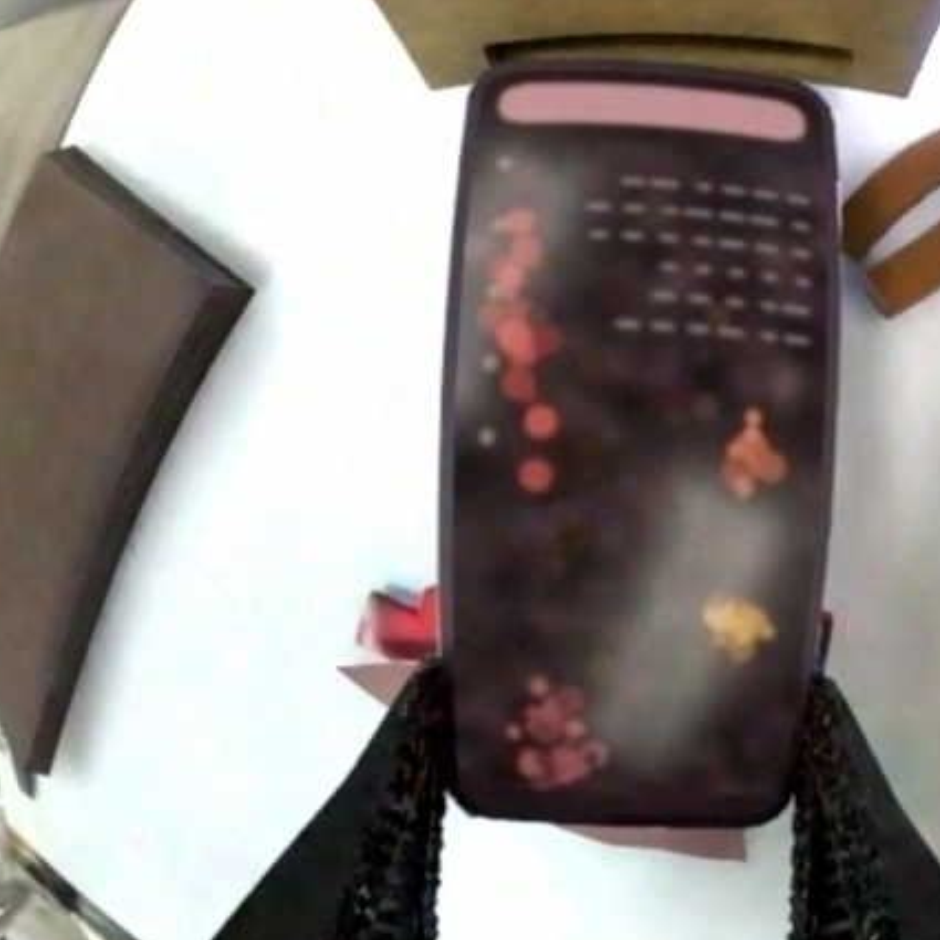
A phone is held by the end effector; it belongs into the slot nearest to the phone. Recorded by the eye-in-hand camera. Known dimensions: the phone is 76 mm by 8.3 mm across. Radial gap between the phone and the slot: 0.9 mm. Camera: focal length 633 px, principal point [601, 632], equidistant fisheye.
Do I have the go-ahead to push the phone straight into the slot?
No. Swing the phone's rear end 6.7 degrees nearer to the camera, pivoting on its leading end. Turn it 7.3 degrees anticlockwise, as seen from its rear end. Shift the phone 3 mm to the right and 3 mm nearer to the camera. Then push it straight in.
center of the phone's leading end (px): [653, 68]
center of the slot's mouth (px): [667, 48]
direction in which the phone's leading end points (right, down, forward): [0.04, -0.97, -0.25]
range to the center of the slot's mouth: 15.2 cm
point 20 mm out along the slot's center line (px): [664, 112]
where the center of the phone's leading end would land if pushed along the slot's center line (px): [654, 55]
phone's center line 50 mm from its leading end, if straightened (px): [644, 258]
